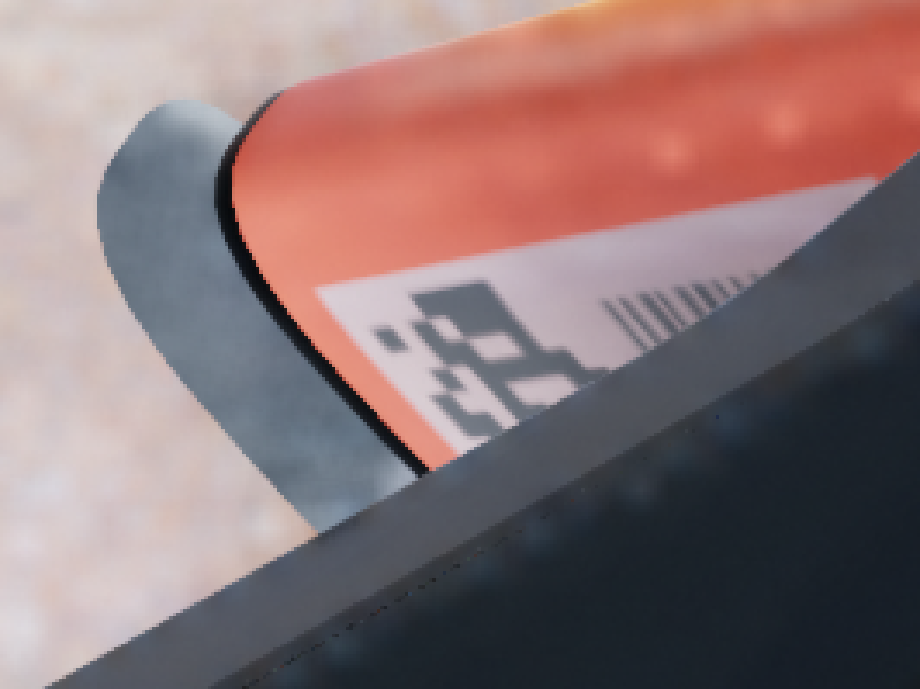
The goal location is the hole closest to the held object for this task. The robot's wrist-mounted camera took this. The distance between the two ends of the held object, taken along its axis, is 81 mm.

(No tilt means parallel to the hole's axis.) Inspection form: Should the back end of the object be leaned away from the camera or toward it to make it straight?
The back end should be leaned 8° away from the camera.

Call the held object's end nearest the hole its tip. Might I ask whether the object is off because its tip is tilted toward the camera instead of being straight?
No

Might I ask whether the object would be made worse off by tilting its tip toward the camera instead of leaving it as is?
No
